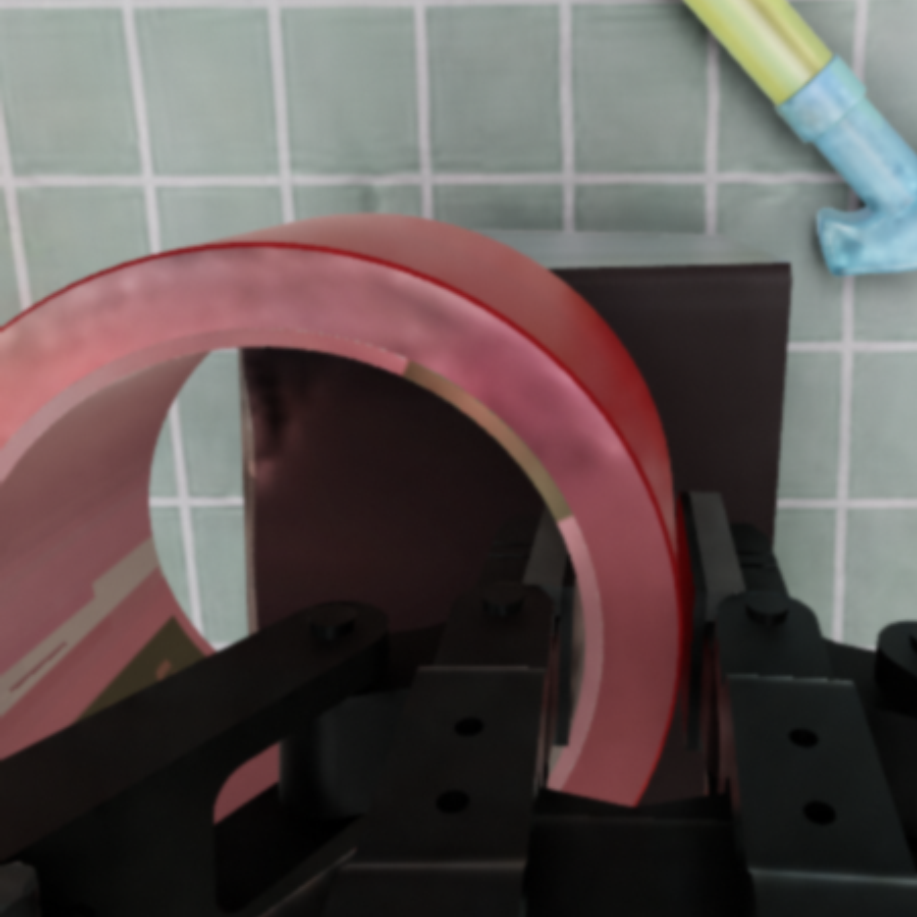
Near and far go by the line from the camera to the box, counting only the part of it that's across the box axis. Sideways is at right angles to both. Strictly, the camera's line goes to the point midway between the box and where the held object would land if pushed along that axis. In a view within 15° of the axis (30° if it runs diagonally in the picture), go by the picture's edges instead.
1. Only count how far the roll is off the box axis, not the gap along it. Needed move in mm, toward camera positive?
-3.0 mm
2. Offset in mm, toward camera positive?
3.0 mm
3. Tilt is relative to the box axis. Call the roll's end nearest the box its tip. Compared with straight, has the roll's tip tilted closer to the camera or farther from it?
Farther from the camera.
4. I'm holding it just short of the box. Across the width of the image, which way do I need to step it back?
To the right.
